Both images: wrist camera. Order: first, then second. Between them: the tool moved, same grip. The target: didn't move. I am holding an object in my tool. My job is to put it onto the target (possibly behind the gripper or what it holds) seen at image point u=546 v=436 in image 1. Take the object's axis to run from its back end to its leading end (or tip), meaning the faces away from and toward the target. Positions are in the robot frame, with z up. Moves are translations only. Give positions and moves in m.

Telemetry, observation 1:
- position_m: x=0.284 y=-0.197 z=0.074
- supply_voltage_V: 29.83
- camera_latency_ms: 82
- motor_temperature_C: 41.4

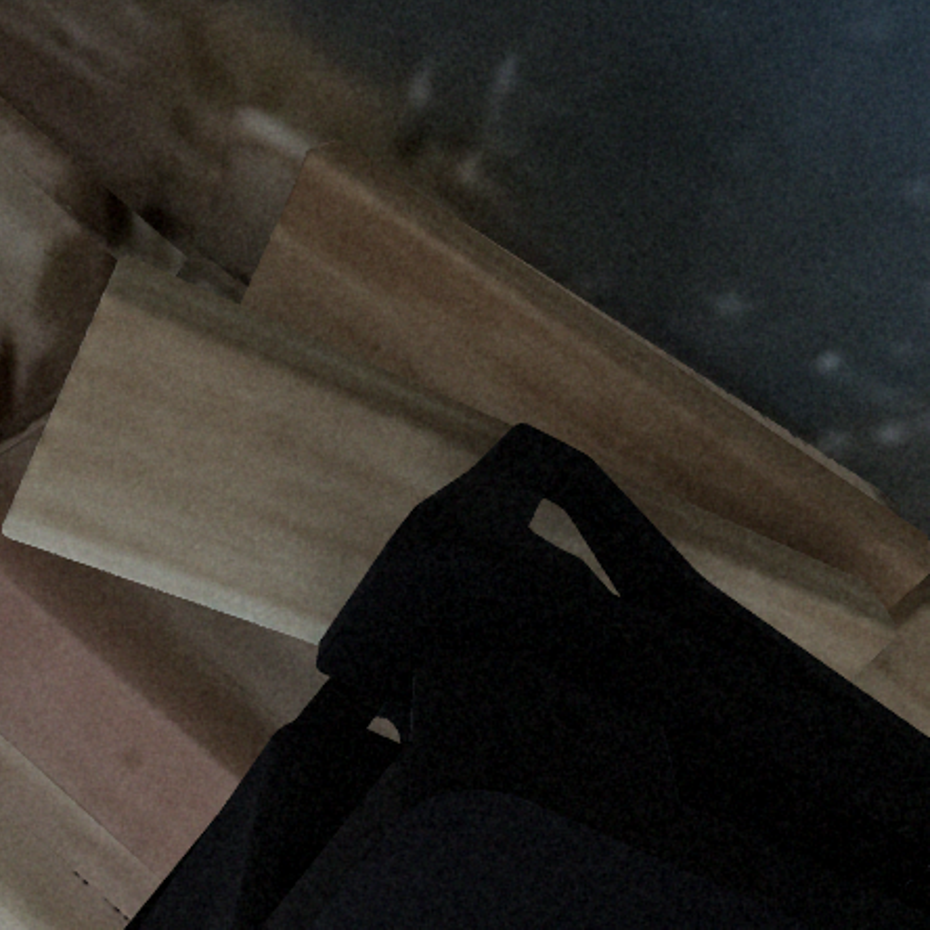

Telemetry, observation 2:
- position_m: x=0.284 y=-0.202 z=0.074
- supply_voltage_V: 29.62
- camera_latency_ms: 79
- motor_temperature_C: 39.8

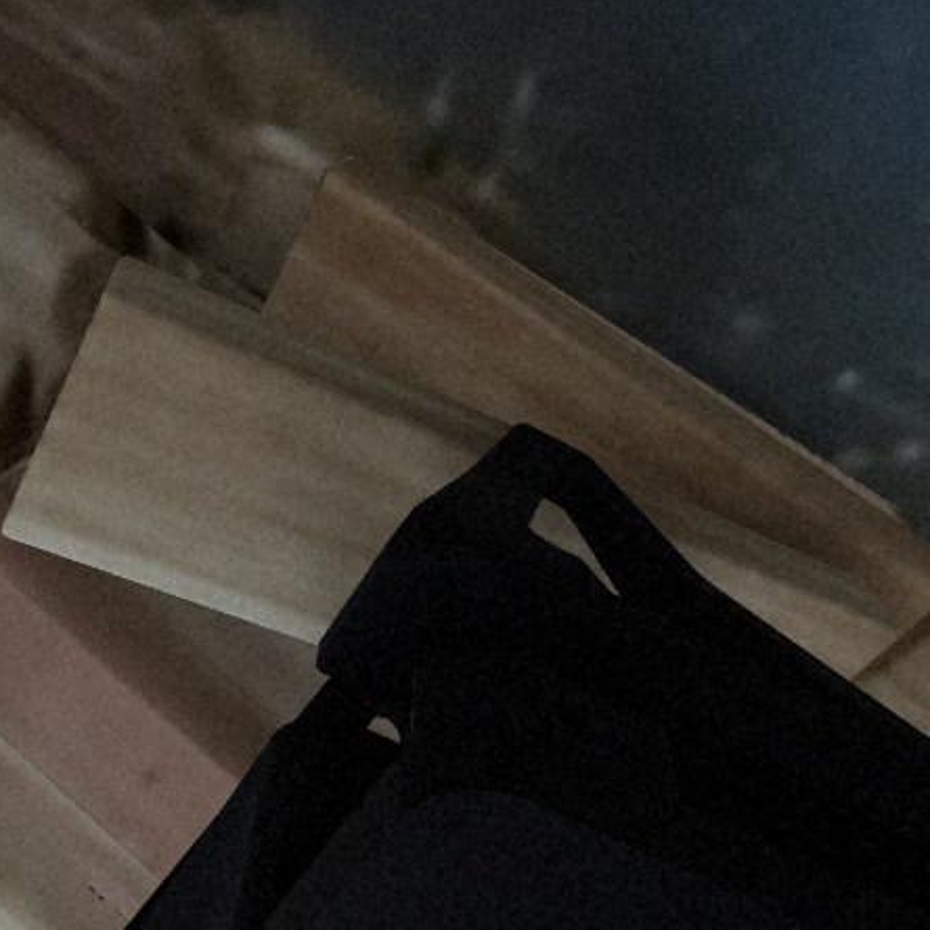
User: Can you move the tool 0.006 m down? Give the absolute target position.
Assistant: x=0.284 y=-0.202 z=0.068
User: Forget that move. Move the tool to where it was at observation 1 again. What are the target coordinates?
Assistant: x=0.284 y=-0.197 z=0.074
